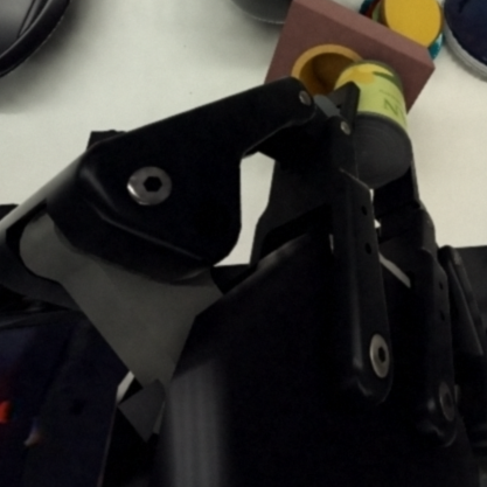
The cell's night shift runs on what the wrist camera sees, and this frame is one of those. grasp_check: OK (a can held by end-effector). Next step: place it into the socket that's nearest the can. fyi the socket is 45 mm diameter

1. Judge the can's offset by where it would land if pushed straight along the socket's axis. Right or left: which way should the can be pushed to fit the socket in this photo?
It should be pushed to the left.

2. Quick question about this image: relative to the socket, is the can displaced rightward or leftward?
It's displaced rightward.

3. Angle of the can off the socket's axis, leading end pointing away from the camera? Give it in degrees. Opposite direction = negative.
-2.3

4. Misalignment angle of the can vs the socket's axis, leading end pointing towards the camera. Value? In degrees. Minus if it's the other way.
2.3

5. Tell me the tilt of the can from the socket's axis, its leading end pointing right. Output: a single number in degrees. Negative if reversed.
-2.6

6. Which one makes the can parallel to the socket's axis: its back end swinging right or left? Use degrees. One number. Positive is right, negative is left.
-2.6

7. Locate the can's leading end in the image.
[368, 91]

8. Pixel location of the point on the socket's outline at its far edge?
[324, 114]

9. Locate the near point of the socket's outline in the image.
[341, 54]

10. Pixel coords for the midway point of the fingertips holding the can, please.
[367, 124]

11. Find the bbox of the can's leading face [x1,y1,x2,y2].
[334, 59, 403, 120]

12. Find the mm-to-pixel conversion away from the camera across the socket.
1.4

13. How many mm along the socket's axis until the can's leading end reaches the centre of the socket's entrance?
5 mm

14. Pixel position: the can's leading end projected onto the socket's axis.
[331, 88]

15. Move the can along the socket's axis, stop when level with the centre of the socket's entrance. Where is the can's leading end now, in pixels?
[369, 88]
